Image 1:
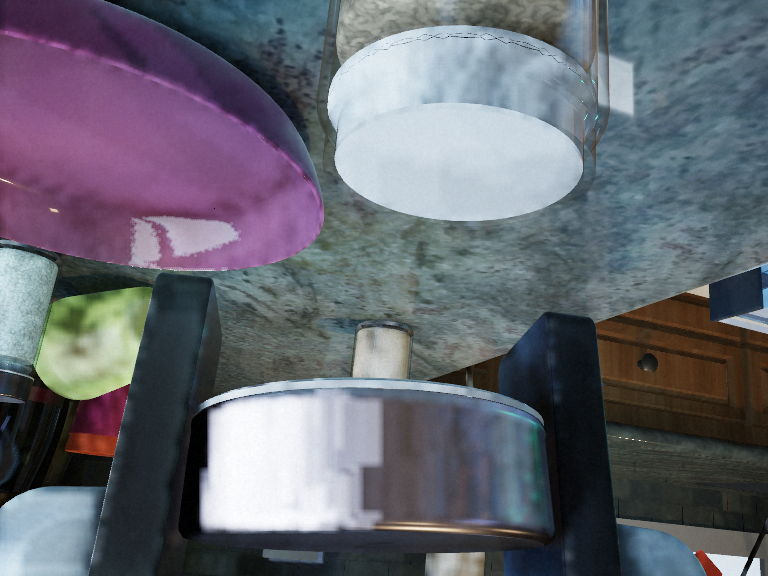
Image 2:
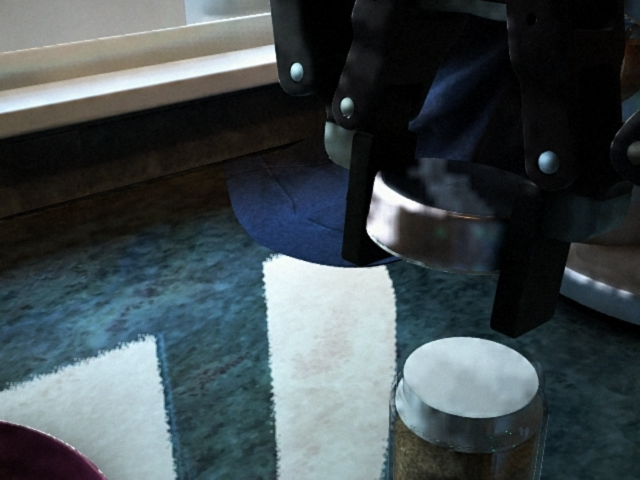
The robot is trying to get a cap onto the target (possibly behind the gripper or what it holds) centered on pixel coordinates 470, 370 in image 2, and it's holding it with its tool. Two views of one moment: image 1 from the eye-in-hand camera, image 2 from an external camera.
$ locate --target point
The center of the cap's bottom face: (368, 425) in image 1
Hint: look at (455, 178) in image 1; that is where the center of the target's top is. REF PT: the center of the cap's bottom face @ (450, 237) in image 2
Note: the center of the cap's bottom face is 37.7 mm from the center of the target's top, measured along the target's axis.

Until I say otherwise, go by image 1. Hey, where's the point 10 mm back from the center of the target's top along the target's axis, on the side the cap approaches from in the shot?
(451, 240)
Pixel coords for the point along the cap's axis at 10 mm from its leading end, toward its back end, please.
(366, 505)
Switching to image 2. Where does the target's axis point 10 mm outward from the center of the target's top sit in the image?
(472, 340)
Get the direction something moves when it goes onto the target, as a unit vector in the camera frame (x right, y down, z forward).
[0.03, 0.90, 0.44]
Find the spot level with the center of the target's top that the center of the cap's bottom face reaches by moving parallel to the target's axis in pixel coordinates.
(444, 356)
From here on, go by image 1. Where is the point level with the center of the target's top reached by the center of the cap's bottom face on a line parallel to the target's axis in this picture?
(395, 165)
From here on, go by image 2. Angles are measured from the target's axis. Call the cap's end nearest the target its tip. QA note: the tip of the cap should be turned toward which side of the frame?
Right
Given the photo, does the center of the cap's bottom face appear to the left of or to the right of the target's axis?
left
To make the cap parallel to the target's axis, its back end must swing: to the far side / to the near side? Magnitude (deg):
near side, 3.5°
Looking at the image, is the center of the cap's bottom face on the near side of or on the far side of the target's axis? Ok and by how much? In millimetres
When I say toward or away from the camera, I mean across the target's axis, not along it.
far side, 6 mm
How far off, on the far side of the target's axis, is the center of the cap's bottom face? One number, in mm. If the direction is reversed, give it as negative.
6
